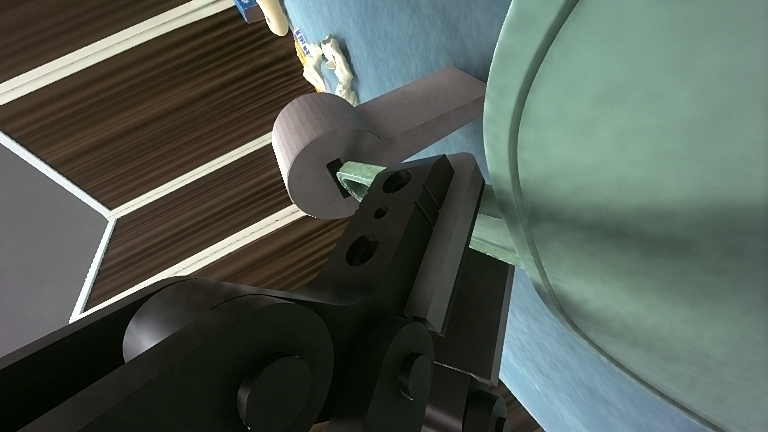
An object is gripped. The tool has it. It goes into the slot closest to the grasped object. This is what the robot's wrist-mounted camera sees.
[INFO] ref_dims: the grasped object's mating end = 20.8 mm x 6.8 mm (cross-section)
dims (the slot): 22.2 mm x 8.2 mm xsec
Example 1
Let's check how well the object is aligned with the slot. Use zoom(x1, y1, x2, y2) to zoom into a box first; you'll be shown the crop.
zoom(280, 130, 380, 230)
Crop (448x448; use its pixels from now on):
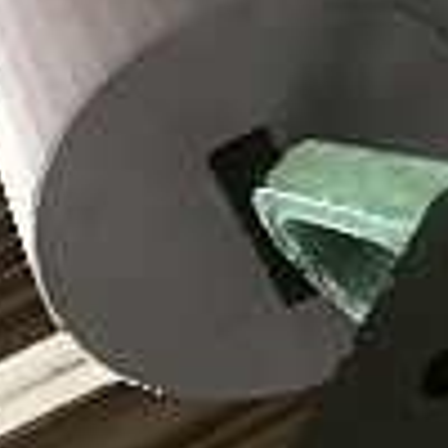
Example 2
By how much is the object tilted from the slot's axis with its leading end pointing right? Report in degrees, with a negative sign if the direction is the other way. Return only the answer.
-20
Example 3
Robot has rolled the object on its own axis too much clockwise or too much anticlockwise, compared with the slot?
anticlockwise
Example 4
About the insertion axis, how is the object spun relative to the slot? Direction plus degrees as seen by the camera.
CCW 9°
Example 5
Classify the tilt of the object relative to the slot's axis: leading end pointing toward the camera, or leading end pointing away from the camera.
Away
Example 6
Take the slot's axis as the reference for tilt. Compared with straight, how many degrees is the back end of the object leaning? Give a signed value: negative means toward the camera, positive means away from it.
-18°
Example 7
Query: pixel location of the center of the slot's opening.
[284, 219]
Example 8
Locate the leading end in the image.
[304, 228]
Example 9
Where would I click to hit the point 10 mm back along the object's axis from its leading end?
[358, 244]
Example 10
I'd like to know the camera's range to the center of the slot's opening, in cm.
12.6 cm
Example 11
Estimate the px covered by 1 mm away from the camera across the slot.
7.9
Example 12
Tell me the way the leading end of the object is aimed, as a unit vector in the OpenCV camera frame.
[-0.59, -0.24, 0.77]
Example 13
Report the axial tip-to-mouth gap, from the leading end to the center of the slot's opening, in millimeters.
3.7 mm
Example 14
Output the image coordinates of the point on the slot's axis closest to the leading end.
[296, 241]
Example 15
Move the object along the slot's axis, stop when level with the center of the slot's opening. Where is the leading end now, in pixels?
[292, 207]
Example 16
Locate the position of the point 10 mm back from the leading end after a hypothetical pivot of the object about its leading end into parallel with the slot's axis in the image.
[340, 290]
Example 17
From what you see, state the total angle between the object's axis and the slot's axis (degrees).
26 degrees
